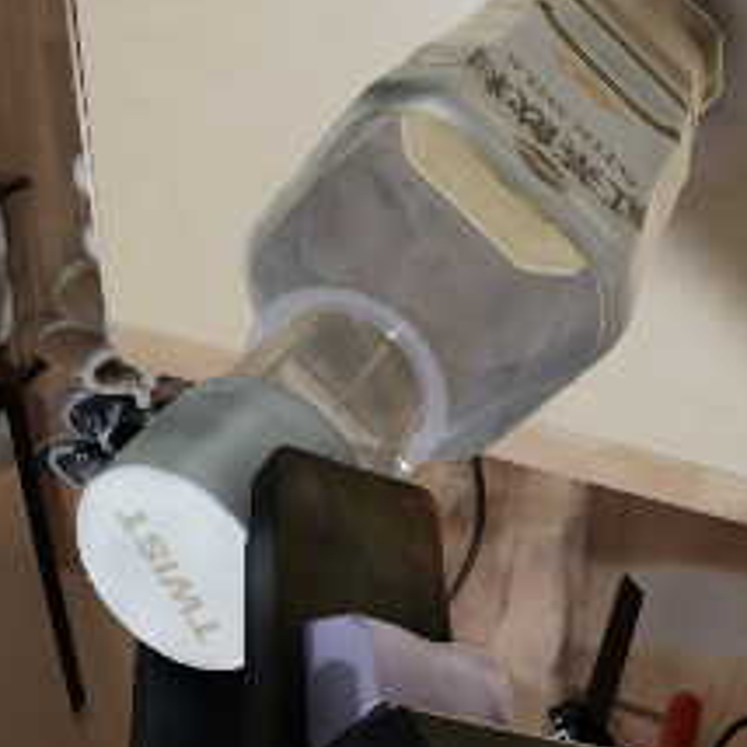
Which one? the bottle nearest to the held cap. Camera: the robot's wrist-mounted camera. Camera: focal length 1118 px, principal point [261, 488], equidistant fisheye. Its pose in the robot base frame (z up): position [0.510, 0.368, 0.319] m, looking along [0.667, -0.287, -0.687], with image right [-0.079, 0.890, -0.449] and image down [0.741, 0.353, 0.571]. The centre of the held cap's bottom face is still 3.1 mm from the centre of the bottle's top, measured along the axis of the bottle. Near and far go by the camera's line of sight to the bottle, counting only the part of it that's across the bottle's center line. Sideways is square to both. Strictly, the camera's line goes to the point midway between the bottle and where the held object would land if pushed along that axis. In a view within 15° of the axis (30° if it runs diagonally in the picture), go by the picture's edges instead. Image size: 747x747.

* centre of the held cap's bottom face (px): [263, 484]
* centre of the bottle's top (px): [280, 465]
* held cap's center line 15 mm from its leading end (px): [201, 546]
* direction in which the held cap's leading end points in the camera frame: [0.51, -0.50, 0.70]
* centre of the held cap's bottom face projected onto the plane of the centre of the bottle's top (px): [273, 471]
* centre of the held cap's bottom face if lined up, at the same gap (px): [270, 478]
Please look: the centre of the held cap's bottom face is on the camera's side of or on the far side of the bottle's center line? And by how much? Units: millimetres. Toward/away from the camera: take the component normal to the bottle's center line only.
far side, 1.7 mm
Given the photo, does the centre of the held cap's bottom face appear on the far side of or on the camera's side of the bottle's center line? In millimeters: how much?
far side, 1.7 mm
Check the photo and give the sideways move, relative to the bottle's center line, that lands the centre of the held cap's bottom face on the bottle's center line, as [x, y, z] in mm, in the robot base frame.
[-1.4, 0.9, 0.0]
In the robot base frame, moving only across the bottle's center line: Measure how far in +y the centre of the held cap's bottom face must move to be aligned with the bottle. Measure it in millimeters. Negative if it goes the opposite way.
+0.9
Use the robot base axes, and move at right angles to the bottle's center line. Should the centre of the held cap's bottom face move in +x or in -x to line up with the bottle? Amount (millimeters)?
-x, 1.4 mm
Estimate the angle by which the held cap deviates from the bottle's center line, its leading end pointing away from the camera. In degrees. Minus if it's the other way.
+1
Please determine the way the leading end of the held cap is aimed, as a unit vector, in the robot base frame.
[0.05, 0.07, -1.00]
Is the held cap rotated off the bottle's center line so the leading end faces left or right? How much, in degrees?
right, 5°
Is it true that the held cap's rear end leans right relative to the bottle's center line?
no
